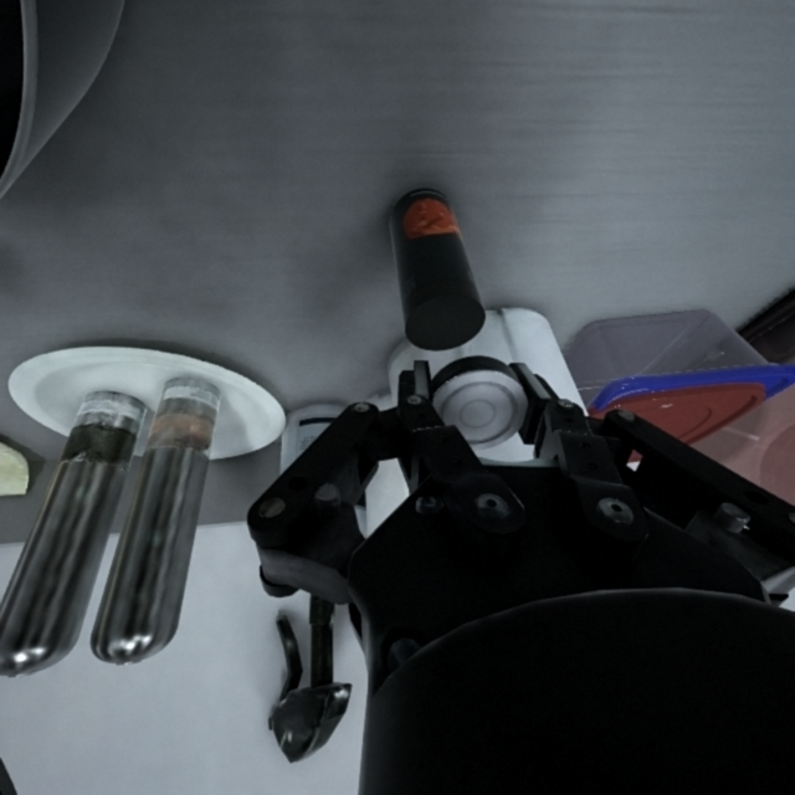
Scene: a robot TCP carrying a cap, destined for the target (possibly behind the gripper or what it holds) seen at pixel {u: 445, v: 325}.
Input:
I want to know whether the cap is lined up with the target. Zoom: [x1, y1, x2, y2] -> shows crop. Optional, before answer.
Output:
[380, 240, 580, 440]
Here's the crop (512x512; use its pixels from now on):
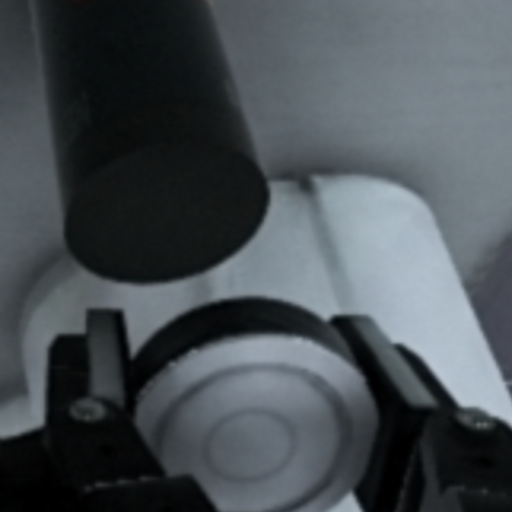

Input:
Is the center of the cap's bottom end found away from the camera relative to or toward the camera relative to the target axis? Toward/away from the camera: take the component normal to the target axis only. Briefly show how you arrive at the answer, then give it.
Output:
Leading end at (236, 401), target at (166, 220)
Gap along the axis ≈ 41.4 mm
Pushed straight on, it lands at (191, 219)
Its miss has a component of 6.0 px away from the camera
Scale that way ≈ 3.39 px/mm
Offset = 6.0 / 3.39 = 1.8 mm
=> away

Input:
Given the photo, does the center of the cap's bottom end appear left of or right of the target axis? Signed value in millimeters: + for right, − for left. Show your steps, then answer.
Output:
Leading end at (236, 401), target at (166, 220)
Gap along the axis ≈ 41.4 mm
Pushed straight on, it lands at (191, 219)
Its miss has a component of 24.8 px right
Scale that way ≈ 5.26 px/mm
Offset = 24.8 / 5.26 = 4.7 mm
=> 4.7

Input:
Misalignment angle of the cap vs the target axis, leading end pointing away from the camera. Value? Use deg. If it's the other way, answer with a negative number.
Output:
26
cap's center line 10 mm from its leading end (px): (246, 436)
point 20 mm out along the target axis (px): (184, 302)
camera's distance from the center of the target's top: 17.8 cm
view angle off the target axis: 49 degrees
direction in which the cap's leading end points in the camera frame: [0.01, -0.57, 0.82]
